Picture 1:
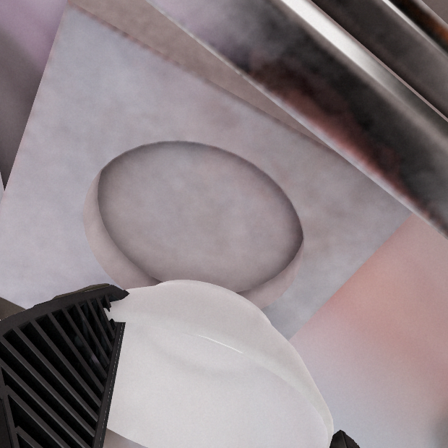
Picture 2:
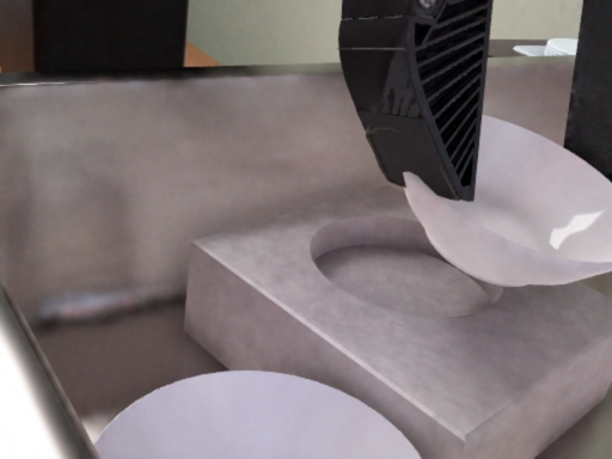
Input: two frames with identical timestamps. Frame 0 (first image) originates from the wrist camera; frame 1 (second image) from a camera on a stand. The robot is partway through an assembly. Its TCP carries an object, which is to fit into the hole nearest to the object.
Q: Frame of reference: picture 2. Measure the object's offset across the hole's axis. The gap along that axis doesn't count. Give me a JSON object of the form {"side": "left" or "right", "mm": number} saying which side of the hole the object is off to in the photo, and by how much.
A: {"side": "right", "mm": 19.9}
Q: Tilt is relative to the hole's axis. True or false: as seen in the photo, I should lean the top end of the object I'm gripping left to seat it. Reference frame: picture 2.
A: True
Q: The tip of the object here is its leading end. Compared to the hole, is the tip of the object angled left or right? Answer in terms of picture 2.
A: Left.
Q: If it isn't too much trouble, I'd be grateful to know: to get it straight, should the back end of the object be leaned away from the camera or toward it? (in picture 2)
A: Away
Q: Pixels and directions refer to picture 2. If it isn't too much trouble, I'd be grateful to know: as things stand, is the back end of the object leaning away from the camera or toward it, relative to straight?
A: Toward
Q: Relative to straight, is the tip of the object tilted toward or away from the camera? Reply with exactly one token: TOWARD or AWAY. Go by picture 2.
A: AWAY
